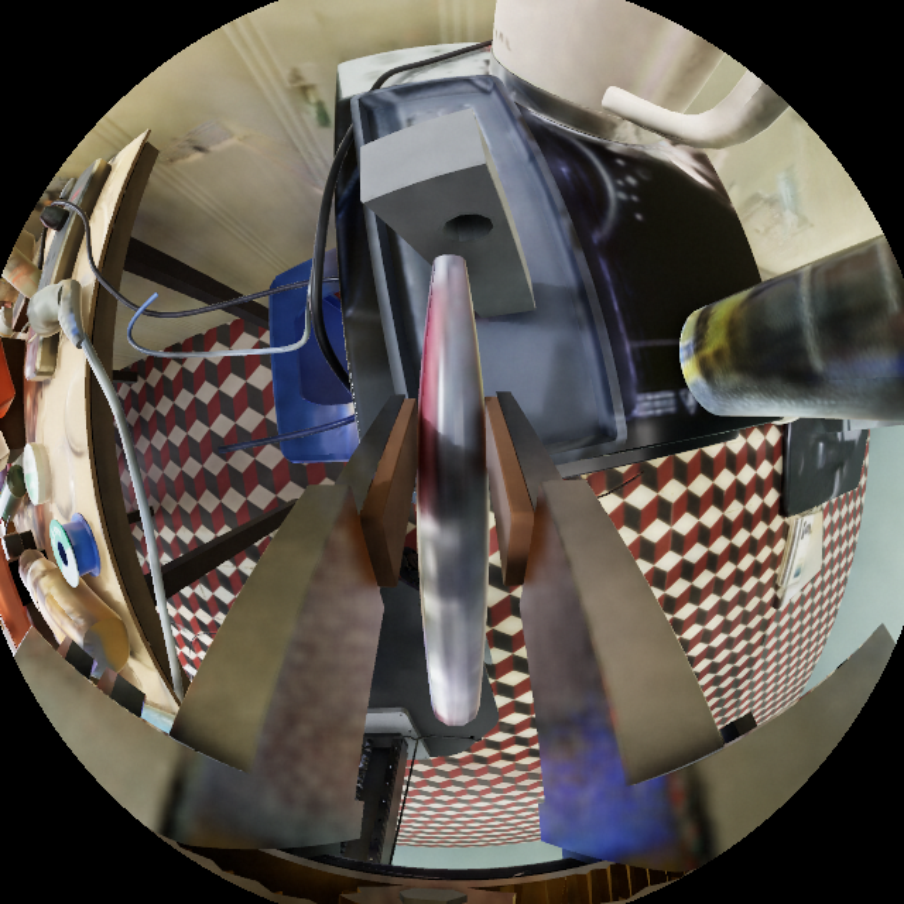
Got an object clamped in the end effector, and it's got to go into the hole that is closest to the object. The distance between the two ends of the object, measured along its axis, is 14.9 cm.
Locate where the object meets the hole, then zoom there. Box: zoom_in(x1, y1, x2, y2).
zoom_in(260, 150, 550, 440)
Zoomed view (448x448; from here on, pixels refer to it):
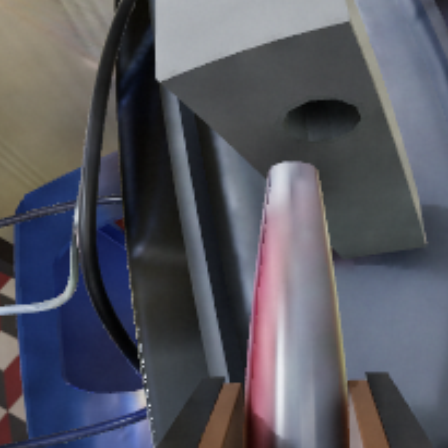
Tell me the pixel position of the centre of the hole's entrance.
(321, 121)
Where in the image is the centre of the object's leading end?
(293, 170)
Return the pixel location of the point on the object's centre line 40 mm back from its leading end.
(296, 413)
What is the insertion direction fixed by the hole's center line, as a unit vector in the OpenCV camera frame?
[-0.11, -0.99, -0.09]
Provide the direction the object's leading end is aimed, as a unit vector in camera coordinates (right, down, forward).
[-0.01, -0.98, -0.19]
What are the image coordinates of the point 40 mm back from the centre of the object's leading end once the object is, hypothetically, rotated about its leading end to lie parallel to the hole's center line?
(322, 413)
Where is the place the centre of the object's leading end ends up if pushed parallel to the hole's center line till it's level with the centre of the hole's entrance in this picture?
(289, 146)
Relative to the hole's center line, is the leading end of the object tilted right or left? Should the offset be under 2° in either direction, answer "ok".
right
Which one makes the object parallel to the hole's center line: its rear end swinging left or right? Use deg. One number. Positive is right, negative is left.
+6
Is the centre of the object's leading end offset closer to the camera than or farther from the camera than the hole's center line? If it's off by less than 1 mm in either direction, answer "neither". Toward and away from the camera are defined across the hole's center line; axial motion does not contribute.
farther
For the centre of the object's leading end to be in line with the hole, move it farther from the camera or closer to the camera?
closer
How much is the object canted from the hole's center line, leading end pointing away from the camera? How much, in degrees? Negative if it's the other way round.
-5
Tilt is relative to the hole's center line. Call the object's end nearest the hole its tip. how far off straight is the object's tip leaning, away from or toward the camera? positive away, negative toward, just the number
-5°
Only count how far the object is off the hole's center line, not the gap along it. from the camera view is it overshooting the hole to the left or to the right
to the left
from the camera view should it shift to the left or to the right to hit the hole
to the right
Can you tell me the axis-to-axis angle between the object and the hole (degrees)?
8°
